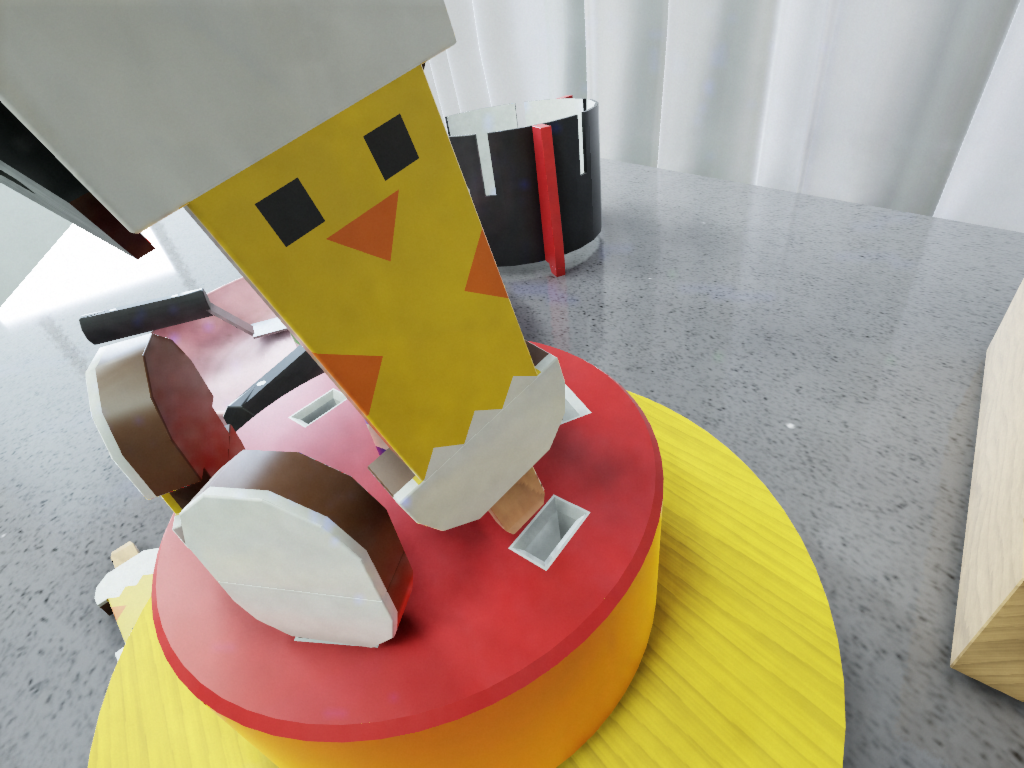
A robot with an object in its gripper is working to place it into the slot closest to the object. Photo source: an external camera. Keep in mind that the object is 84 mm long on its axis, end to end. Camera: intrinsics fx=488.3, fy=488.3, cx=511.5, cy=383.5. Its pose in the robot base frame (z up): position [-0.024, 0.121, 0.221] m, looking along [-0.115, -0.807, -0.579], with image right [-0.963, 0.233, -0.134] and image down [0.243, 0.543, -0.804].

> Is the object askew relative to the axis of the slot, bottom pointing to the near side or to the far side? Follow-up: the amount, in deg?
Far side, 12°
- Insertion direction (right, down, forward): [0.13, 0.80, 0.58]
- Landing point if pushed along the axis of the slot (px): (530, 536)

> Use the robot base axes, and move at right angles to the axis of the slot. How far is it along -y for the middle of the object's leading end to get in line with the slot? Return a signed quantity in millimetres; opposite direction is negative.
0

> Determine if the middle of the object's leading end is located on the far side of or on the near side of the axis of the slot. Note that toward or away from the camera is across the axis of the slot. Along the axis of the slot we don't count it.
Near side

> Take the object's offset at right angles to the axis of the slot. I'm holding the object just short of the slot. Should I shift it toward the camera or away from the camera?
I should shift it away from the camera.
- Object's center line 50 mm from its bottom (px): (389, 284)
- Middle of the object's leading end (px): (526, 516)

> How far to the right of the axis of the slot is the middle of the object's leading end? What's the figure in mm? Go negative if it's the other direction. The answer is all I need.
-4

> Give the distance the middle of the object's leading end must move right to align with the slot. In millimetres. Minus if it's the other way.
4
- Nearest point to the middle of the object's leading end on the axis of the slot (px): (547, 509)

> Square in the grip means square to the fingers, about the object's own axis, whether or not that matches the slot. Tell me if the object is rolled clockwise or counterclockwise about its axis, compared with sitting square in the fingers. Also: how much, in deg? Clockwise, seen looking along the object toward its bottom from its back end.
Clockwise, 1°

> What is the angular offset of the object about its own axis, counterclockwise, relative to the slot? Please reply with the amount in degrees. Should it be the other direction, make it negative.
-12
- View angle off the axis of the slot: 38°

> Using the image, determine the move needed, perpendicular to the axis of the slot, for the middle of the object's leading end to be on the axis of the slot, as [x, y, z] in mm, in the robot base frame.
[-3.7, -0.2, 0.0]

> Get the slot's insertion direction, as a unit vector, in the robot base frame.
[0.00, 0.00, -1.00]
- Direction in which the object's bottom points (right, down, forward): [0.28, 0.63, 0.72]
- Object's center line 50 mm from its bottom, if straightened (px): (473, 219)

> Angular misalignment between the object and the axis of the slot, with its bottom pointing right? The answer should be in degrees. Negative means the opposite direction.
10

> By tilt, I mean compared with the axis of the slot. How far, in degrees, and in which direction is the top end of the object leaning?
10° to the left
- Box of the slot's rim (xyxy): [516, 500, 582, 563]

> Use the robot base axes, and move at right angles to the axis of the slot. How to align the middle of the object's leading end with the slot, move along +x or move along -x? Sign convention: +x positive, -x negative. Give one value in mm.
-4
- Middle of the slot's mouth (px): (550, 529)
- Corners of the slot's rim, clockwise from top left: (555, 500), (582, 513), (544, 563), (516, 546)
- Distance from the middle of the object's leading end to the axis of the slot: 4 mm
